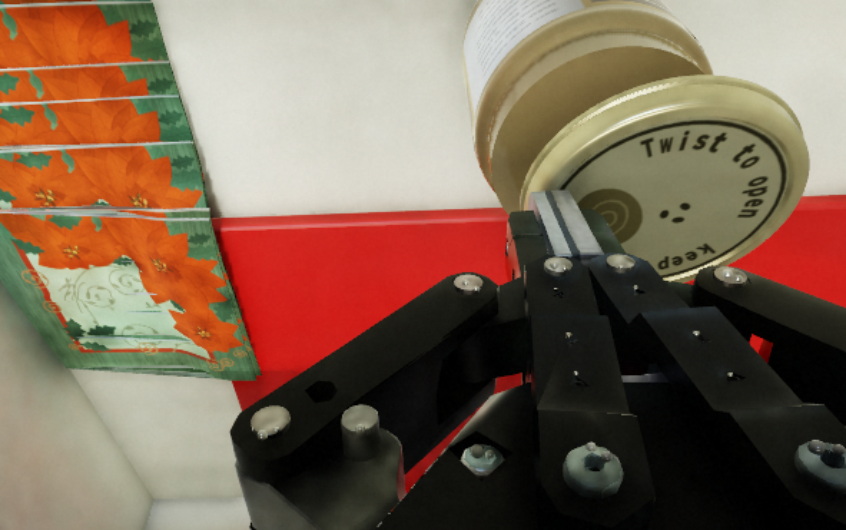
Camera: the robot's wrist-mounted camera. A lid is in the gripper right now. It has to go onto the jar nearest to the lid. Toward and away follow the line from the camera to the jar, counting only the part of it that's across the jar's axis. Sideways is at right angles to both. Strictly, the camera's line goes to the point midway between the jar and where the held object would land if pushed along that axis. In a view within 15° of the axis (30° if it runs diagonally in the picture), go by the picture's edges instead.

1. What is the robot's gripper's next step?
Tilt the lid's back end 4 degrees to the right and 8 degrees nearer to the camera, pivoting on its leading end. Move the lid 7.7 mm to the left and 6.3 mm nearer to the camera. Then slide it straight on.
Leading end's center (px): (652, 190)
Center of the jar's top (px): (604, 157)
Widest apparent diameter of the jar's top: 244 px
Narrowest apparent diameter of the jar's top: 186 px
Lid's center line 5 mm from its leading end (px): (657, 203)
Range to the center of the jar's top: 19.6 cm
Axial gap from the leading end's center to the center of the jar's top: 15.4 mm
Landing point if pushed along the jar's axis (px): (637, 160)
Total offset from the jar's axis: 10.0 mm
